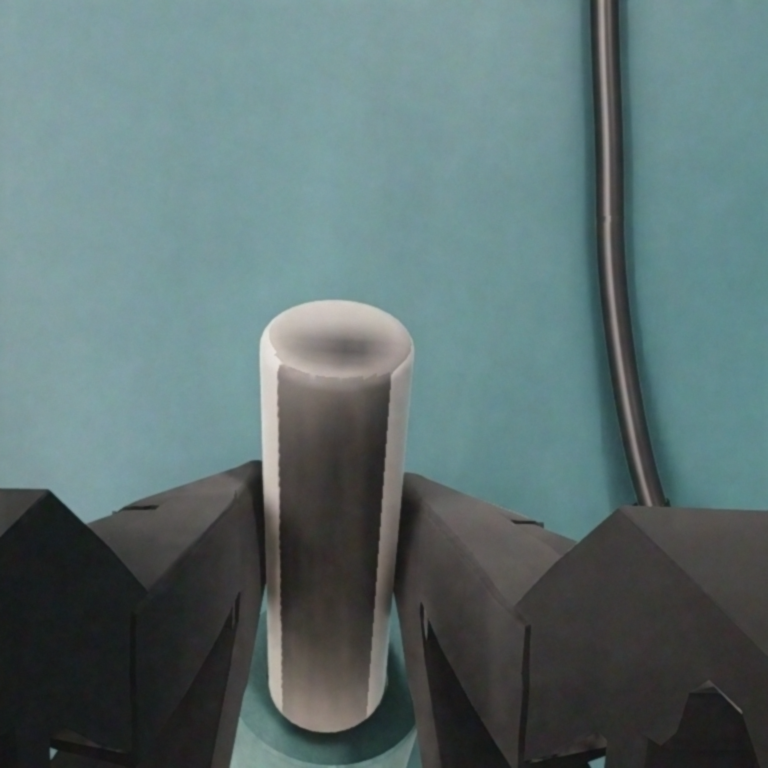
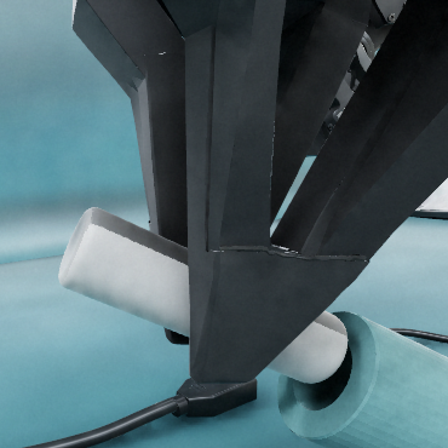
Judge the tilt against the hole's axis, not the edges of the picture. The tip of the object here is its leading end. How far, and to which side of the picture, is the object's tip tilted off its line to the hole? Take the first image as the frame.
6° to the right

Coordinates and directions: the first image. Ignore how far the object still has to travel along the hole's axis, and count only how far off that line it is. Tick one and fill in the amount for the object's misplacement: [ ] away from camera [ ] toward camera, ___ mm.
Toward camera, 4.5 mm

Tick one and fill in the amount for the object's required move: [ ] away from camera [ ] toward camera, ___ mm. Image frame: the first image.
Away from camera, 4.5 mm

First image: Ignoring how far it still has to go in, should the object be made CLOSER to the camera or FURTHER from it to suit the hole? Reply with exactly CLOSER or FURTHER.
FURTHER
